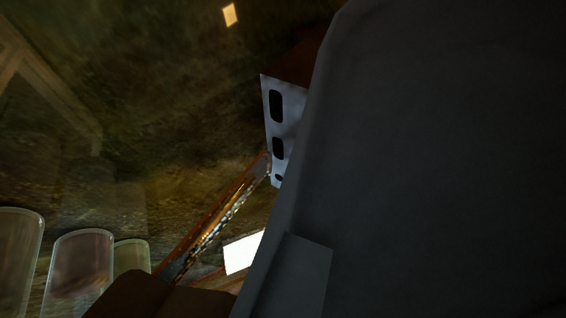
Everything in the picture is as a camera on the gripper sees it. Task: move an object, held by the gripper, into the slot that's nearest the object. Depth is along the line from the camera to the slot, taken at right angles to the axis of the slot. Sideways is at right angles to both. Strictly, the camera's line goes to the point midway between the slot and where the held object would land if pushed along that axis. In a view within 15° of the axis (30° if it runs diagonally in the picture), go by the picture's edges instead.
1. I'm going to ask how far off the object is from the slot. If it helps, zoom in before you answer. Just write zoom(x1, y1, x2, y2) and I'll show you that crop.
zoom(190, 120, 330, 260)
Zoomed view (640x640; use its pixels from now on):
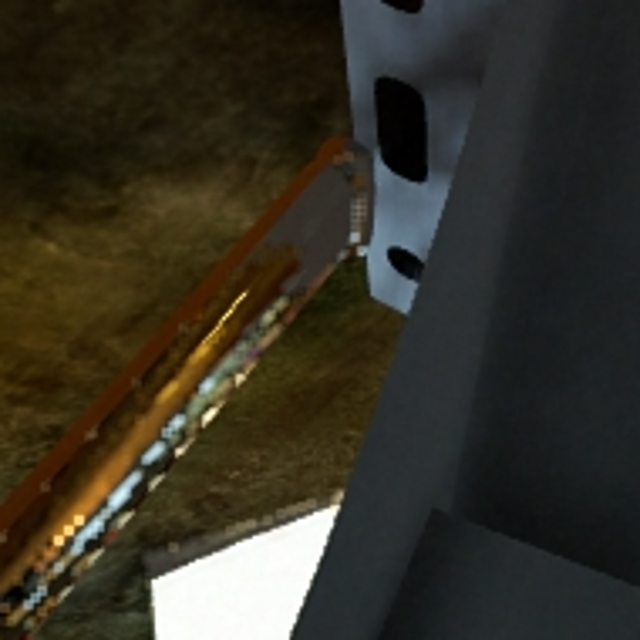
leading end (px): (356, 185)
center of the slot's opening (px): (401, 132)
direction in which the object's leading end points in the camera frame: [0.43, -0.55, 0.72]
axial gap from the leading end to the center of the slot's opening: 12.5 mm
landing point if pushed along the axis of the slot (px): (402, 131)

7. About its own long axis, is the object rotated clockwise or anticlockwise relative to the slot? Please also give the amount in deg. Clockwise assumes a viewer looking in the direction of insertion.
2° anticlockwise

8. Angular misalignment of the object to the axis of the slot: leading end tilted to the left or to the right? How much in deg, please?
0°

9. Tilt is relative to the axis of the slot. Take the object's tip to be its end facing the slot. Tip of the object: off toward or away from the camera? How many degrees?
Away, 14°

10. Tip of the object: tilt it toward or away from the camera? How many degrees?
Toward, 14°

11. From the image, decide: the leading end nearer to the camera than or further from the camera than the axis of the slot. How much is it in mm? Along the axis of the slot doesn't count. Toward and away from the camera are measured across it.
0.3 mm nearer
